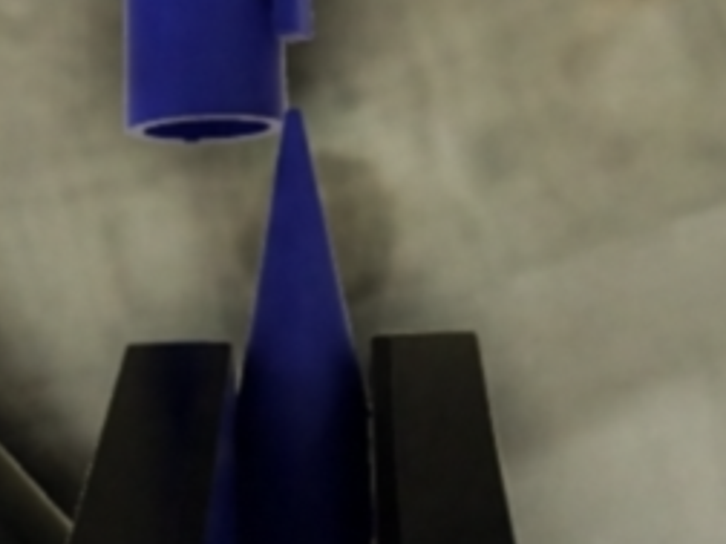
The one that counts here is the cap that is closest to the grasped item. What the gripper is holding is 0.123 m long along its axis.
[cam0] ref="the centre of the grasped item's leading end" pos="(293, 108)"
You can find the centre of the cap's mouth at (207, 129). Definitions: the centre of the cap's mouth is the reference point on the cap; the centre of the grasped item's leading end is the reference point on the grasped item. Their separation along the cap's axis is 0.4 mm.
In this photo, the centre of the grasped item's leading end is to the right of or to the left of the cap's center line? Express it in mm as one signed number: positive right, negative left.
6.0
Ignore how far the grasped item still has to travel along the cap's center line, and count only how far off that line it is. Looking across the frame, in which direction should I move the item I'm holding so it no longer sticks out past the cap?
To the left.
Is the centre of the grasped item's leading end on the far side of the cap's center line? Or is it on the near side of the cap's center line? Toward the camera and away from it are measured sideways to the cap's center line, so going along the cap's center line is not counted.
near side
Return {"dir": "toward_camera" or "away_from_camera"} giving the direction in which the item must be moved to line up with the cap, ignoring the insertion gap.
{"dir": "away_from_camera"}
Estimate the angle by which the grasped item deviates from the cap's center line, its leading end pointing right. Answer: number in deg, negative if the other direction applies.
1
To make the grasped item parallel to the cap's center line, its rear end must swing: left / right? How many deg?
right, 1°
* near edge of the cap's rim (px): (204, 118)
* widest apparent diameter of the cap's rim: 129 px
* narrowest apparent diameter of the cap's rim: 20 px
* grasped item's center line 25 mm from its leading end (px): (304, 509)
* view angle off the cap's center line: 81°
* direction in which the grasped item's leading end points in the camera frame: [-0.05, -0.97, 0.25]
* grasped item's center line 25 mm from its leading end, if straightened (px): (310, 509)
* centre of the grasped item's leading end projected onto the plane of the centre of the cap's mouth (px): (292, 102)
